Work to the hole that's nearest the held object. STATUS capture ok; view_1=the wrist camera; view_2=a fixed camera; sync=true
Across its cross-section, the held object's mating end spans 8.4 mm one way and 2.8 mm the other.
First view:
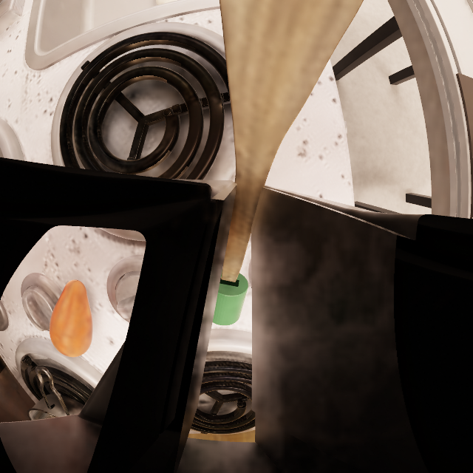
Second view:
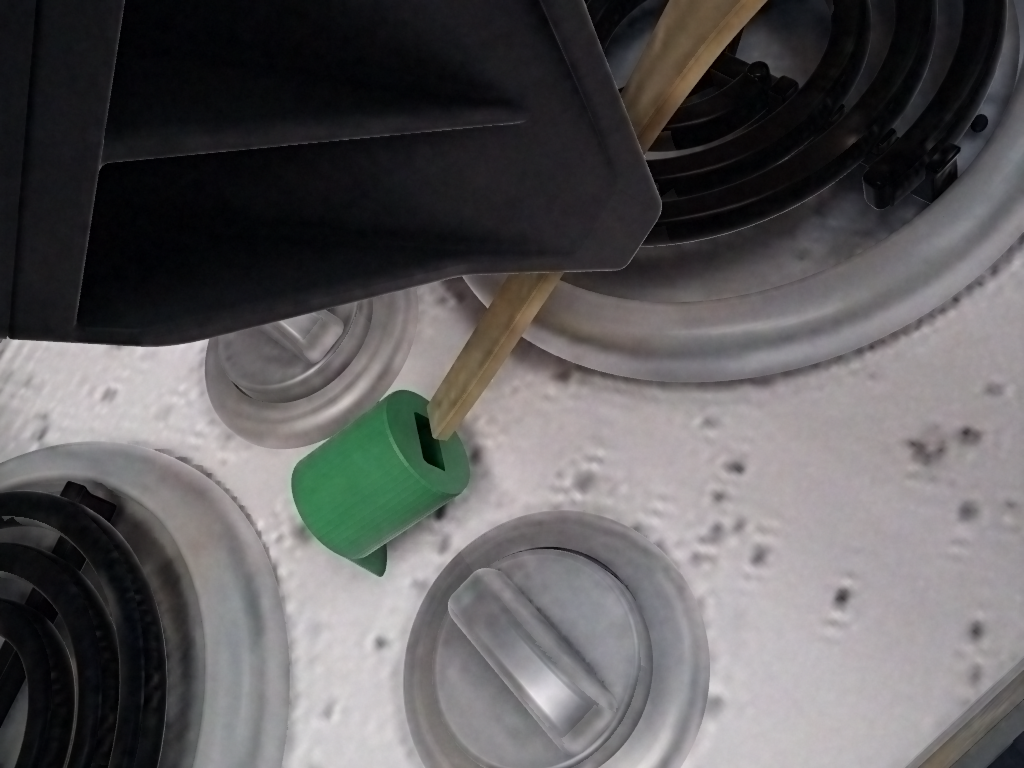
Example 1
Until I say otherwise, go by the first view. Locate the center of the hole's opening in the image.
(228, 281)
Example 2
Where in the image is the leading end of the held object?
(228, 278)
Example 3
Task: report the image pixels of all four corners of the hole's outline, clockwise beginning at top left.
(218, 276), (239, 280), (238, 287), (217, 282)
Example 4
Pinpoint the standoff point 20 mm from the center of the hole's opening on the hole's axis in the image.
(234, 250)
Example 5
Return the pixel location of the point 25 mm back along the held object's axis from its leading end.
(234, 252)
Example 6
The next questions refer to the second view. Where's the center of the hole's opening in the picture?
(429, 440)
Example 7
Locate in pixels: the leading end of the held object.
(436, 422)
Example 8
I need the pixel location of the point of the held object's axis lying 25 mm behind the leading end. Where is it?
(500, 325)
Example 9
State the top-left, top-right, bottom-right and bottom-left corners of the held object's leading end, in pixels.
(426, 404), (440, 407), (447, 441), (432, 439)
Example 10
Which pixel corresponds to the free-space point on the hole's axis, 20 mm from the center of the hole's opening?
(515, 381)
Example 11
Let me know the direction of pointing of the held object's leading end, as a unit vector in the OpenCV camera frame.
[-0.45, 0.64, 0.62]
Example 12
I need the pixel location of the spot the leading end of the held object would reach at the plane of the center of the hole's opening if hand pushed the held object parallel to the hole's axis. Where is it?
(419, 434)
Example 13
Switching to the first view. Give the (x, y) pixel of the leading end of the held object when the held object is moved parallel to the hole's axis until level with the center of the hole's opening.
(227, 284)
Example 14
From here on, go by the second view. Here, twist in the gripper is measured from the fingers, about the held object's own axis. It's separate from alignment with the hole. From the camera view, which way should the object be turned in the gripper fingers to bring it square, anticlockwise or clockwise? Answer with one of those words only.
anticlockwise
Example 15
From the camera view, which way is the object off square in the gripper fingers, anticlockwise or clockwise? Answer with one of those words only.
clockwise
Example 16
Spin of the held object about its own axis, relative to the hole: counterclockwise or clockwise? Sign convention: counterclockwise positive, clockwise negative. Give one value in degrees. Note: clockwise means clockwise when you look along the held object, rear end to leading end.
-1.5
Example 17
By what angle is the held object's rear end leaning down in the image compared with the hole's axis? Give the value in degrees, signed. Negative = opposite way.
-15.5
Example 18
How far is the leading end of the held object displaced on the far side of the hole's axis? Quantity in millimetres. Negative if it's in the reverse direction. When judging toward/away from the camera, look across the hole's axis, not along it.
-1.8
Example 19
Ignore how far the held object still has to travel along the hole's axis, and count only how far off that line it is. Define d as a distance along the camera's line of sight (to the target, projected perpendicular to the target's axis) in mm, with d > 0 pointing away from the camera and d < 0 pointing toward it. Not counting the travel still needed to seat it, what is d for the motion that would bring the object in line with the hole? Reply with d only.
1.8
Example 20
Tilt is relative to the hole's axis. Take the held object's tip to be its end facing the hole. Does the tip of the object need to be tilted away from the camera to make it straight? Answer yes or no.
no
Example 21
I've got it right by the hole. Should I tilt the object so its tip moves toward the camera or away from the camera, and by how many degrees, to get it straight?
Tip toward the camera, 17.5°
